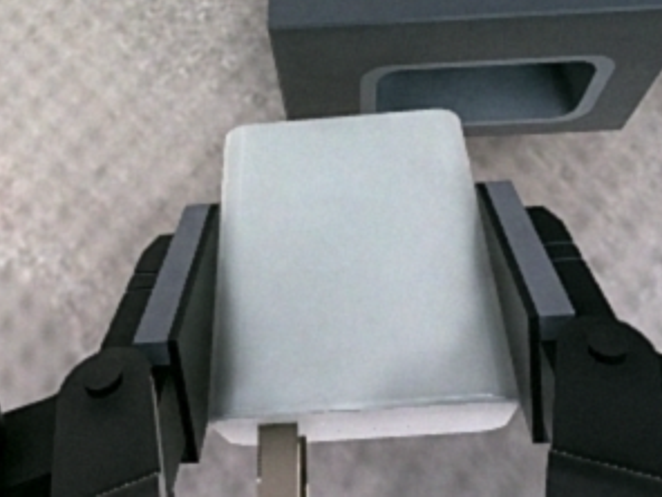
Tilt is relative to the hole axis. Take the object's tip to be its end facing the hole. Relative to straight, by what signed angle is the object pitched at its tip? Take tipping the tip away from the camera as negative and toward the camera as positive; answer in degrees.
-4°
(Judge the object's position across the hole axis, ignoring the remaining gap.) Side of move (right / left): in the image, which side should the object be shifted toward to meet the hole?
Right
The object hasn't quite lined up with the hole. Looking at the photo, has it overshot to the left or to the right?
It has overshot to the left.
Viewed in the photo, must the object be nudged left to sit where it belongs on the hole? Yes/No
No
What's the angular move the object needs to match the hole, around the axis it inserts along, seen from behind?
2 degrees clockwise
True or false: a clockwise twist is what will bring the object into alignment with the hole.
True
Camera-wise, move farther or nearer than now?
Farther
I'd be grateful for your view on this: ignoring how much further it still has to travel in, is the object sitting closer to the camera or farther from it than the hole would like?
closer
